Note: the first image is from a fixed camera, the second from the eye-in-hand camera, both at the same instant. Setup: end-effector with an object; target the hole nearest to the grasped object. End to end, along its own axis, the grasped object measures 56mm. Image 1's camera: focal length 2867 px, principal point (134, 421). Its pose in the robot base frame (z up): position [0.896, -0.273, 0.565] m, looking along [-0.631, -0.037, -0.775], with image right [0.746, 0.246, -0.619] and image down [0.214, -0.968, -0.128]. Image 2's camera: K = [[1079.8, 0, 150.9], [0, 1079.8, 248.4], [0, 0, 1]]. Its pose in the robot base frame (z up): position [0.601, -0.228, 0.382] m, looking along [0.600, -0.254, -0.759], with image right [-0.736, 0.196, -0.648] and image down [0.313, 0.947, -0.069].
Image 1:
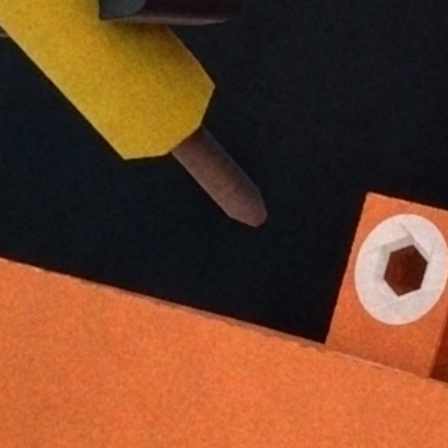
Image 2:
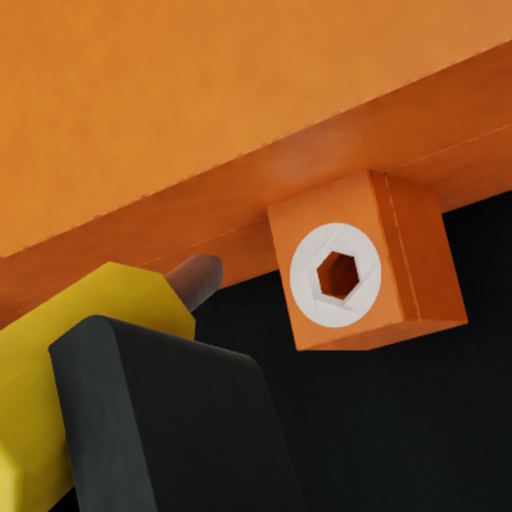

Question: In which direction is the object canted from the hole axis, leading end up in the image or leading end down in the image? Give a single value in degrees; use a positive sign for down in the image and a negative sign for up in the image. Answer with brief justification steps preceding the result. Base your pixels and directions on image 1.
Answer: Leading end at (259, 219)
30 mm back along its center line: (130, 75)
If it were straight, that would be at (110, 173)
The difference has a component of 100.4 px up in the image
At about 8.46 px/mm, that's 100.4 / 8.46 = 11.9 mm
Its tail end leans asin(11.9 / 30) = 23° that way, so its leading end points down in the image
Final answer: 23
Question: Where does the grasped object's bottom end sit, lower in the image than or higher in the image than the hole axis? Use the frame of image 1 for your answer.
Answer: Higher
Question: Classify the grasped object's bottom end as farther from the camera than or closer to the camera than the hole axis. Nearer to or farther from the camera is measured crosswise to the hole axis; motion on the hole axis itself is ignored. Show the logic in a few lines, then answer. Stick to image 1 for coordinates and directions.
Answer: Image 1: leading end at (259, 219), hole at (401, 269)
Image 2: leading end at (215, 264), hole at (334, 275)
Let g be the gap along the axis, d the offset away from image 1's camera, and s the offset downward in image 1
s ≈ -0.6 mm
In image 1 it looks 18.9 mm out along the axis: 0.57 g + 0.82 d = 18.9
In image 2 it looks 14.1 mm out along the axis: 0.51 g - 0.81 d + 0.27 s = 14.1
Solving: g = 30.7 mm, d = 1.7 mm
Final answer: Farther
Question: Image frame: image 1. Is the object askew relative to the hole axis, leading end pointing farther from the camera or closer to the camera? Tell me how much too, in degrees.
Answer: Closer, 8°
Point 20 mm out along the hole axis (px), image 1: (316, 242)
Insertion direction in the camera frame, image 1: [0.62, 0.13, 0.77]
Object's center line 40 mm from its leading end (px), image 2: (45, 398)
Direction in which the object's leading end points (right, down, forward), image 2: [0.43, -0.29, 0.86]
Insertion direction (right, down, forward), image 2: [0.65, 0.07, 0.76]
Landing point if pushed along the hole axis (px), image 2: (345, 276)
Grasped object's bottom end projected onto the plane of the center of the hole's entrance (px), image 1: (392, 261)
